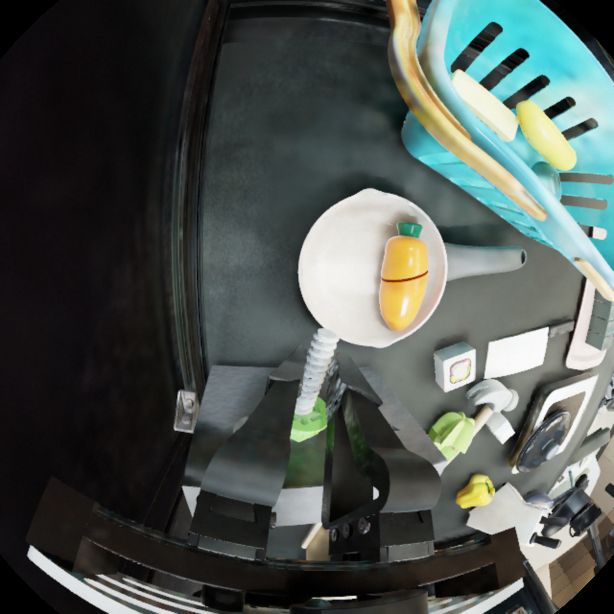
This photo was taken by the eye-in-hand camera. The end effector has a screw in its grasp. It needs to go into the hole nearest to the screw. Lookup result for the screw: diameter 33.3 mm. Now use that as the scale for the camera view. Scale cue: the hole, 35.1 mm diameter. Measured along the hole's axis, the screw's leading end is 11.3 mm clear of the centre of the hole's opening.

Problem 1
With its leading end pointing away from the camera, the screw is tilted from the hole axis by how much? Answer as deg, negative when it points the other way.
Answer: 7
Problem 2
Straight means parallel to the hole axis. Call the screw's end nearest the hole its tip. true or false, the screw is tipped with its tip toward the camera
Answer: false
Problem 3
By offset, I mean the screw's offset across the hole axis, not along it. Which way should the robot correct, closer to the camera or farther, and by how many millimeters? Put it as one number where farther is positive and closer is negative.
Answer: +4.8 mm
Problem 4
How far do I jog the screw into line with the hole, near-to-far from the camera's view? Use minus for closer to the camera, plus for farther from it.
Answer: +4.8 mm
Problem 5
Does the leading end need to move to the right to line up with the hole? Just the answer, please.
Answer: no
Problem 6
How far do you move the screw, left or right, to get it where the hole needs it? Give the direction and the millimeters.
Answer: 18.5 mm left
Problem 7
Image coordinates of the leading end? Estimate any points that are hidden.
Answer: (295, 424)
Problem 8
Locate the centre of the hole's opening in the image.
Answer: (262, 431)
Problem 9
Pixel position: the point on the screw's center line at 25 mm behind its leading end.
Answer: (307, 391)
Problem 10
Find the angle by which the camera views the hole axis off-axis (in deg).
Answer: 48 deg
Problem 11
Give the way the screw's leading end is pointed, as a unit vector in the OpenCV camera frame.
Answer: [-0.26, 0.90, 0.35]
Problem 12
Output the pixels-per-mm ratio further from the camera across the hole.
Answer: 1.1
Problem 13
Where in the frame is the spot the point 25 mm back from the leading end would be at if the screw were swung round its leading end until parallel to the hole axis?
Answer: (299, 387)
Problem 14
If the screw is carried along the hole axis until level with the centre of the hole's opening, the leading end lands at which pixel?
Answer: (294, 438)
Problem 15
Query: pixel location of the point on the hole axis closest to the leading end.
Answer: (263, 416)
